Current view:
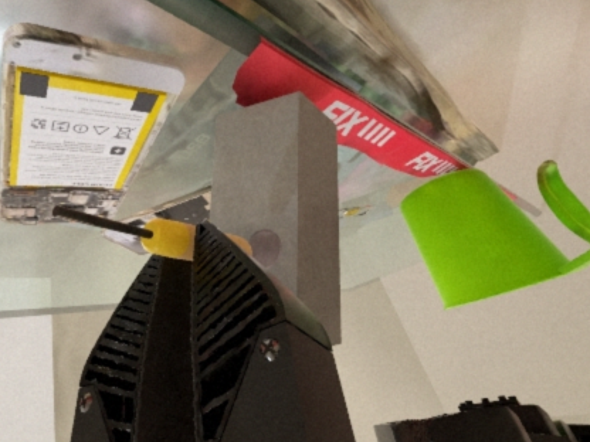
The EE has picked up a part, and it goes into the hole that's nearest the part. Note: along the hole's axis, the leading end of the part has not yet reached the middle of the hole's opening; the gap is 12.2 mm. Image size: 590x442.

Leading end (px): (241, 252)
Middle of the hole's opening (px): (263, 249)
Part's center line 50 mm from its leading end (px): (174, 239)
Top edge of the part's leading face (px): (243, 240)
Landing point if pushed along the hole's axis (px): (256, 254)
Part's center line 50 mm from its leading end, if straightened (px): (159, 238)
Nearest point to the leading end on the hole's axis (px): (249, 246)
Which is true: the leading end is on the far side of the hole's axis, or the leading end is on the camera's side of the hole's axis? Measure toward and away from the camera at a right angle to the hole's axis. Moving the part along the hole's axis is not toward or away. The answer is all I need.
Far side
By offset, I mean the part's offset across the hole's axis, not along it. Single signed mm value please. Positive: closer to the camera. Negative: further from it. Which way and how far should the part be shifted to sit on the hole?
3
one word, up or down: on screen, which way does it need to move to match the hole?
up
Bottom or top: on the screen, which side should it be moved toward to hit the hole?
top
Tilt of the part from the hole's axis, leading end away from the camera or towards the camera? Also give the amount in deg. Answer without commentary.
Away, 8°
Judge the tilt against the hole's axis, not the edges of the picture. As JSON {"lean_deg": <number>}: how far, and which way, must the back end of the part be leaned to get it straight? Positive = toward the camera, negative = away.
{"lean_deg": -8}
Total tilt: 8°
